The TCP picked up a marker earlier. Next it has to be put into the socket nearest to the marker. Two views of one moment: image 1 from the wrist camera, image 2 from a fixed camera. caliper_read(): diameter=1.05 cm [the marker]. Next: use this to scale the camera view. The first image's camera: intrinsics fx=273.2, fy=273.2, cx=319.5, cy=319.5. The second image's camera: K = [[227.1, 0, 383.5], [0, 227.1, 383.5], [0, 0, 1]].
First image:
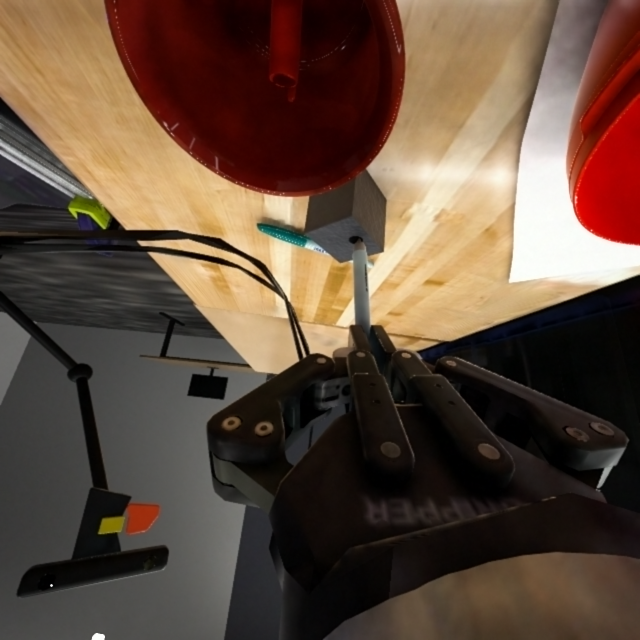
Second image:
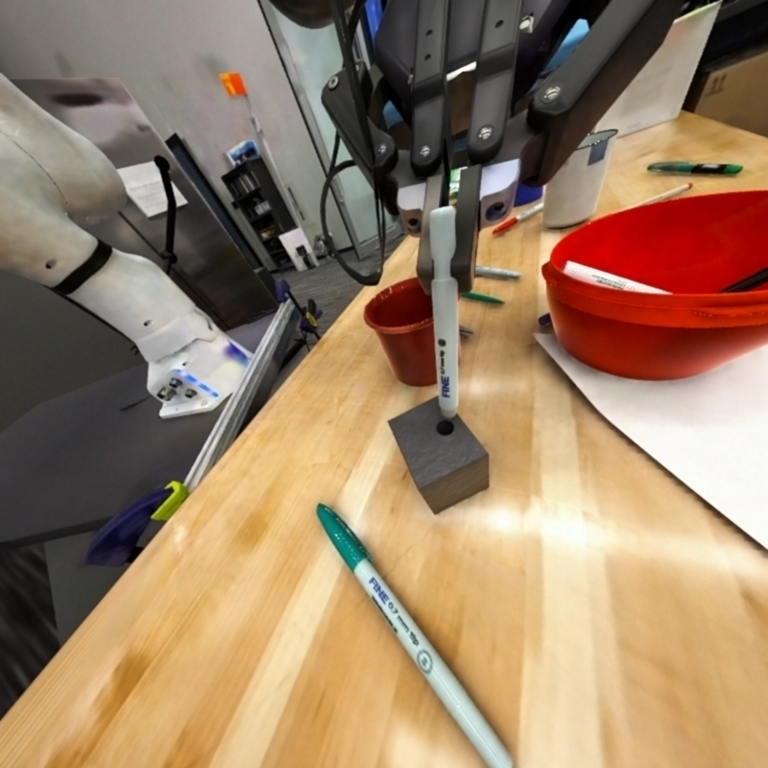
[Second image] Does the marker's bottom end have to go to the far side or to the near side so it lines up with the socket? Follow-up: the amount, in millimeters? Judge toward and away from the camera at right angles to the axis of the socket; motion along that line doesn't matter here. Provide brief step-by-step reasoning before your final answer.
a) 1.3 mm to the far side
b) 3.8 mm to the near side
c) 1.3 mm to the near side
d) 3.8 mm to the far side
The second image: leading end at (449, 420), socket at (445, 427)
The first image: leading end at (359, 238), socket at (355, 240)
Let g be the gap along the axis, d the offset away from the second image's camera, and s the offset to the right in the second image
s ≈ 3.4 mm
In the second image it looks 3.9 mm out along the axis: 0.53 g + 0.85 d - 0.02 s = 3.9
In the first image it looks -1.3 mm out along the axis: 0.83 g - 0.54 d - 0.13 s = -1.3
Solving: g = 1.4 mm, d = 3.8 mm
Final answer: b
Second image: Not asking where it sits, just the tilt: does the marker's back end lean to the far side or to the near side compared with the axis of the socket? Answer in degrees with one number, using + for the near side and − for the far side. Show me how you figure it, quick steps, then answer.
If it were straight, the marker would be seen about 33° from end-on
It's seen about 40° from end-on
Its back end leans 40 - 33 = 7° to the far side, so its leading end points to the near side
Final answer: -7
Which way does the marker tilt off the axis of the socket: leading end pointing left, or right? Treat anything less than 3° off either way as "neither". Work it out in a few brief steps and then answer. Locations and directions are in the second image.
Leading end at (449, 420)
50 mm back along its center line: (446, 353)
If it were straight, that would be at (435, 362)
The difference has a component of 13.3 px right
At about 2.16 px/mm, that's 13.3 / 2.16 = 6.2 mm
Its back end leans asin(6.2 / 50) = 7° that way, so its leading end points left
Final answer: left
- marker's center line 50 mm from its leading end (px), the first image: (361, 296)
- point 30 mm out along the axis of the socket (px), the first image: (352, 275)
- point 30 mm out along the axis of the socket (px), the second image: (437, 397)
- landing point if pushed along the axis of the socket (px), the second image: (449, 421)
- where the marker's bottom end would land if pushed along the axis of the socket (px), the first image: (359, 236)
